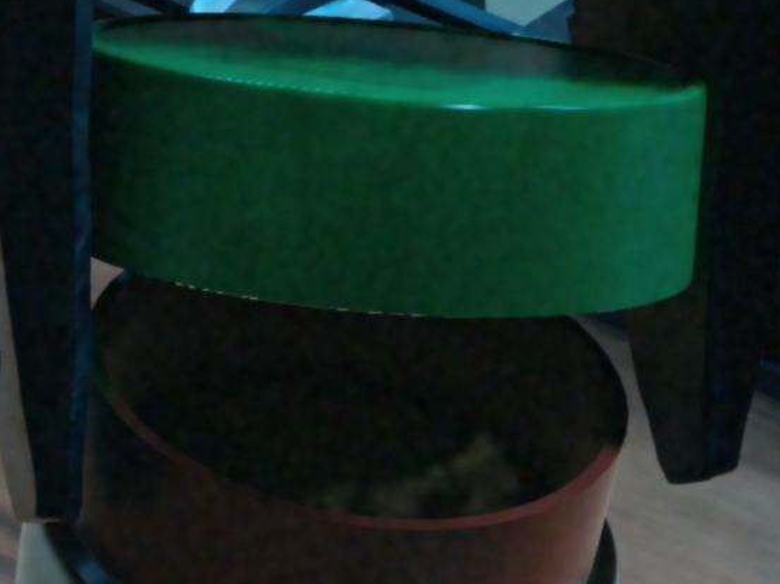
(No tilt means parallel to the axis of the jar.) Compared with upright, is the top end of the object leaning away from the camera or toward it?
away

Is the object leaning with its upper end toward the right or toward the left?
Its upper end is leaning toward the left.

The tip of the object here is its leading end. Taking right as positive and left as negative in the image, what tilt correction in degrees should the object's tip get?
-7°

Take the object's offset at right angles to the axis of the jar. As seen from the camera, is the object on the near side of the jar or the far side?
far

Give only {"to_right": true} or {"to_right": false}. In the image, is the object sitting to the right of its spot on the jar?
{"to_right": false}

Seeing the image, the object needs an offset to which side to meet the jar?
The right
